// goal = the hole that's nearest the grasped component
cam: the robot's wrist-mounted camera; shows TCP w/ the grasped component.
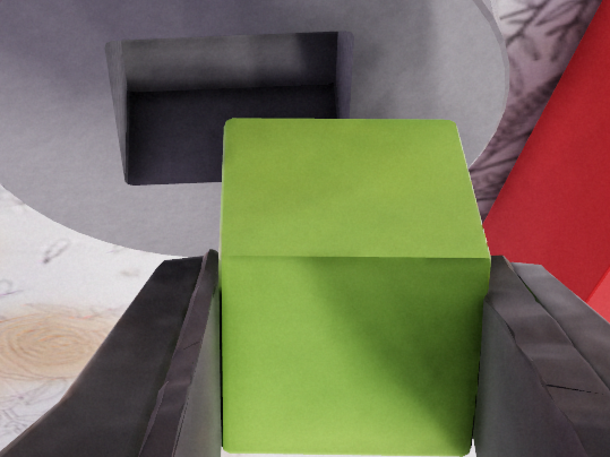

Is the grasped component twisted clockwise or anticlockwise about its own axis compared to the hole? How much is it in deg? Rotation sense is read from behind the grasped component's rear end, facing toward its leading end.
1 degree clockwise
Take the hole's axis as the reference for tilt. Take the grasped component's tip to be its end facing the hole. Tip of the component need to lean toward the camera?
Yes
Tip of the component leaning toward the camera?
No
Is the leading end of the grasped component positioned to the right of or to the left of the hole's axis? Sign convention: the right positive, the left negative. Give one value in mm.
+11
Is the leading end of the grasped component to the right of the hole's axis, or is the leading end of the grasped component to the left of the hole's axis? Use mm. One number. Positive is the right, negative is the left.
+11
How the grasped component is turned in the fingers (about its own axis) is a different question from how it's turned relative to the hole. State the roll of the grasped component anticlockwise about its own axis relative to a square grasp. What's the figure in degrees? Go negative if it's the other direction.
-1
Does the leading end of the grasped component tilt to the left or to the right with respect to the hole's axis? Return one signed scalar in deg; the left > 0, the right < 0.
-1
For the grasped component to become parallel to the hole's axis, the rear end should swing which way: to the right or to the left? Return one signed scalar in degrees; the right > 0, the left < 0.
+1
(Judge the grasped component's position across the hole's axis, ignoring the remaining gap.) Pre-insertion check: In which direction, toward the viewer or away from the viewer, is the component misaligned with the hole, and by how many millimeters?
Away from the viewer, 3 mm
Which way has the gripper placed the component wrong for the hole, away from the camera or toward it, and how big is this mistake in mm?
Away from the camera, 3 mm.
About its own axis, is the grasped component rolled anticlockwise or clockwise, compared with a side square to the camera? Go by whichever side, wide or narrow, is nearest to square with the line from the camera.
Clockwise
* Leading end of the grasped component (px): (336, 210)
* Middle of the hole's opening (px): (232, 113)
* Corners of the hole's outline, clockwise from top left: (103, 40), (354, 30), (345, 177), (125, 185)
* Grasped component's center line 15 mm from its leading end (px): (344, 295)
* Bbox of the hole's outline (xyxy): [103, 30, 354, 185]
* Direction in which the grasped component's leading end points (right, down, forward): [0.03, -0.46, 0.89]
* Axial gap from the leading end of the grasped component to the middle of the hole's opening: 12 mm
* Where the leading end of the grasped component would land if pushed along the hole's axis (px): (327, 125)
